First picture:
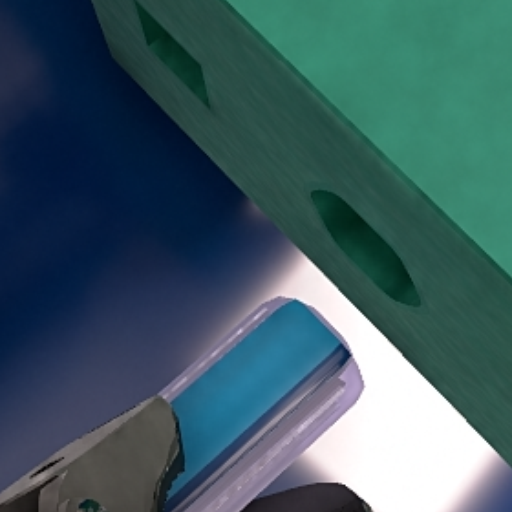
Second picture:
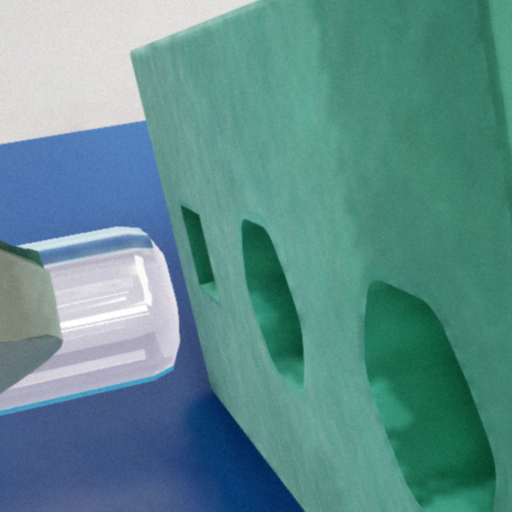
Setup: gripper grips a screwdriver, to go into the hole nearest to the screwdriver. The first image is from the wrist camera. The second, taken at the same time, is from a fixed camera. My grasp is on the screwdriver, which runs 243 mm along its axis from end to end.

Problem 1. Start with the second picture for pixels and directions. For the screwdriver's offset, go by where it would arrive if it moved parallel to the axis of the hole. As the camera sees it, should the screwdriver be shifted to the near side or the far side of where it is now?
the far side

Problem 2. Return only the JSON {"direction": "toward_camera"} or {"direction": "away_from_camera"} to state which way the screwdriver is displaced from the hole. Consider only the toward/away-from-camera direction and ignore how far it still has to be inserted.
{"direction": "toward_camera"}

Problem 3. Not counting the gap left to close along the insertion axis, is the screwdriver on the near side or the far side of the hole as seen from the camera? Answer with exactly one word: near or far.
near

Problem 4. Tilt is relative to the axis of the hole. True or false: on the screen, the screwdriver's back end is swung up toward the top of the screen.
True

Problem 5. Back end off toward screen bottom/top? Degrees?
Toward screen top, 4°

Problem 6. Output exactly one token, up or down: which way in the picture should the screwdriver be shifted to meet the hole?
down

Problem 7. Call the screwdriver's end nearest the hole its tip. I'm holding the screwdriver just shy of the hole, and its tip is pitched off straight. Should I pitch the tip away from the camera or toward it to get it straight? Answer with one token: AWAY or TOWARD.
TOWARD
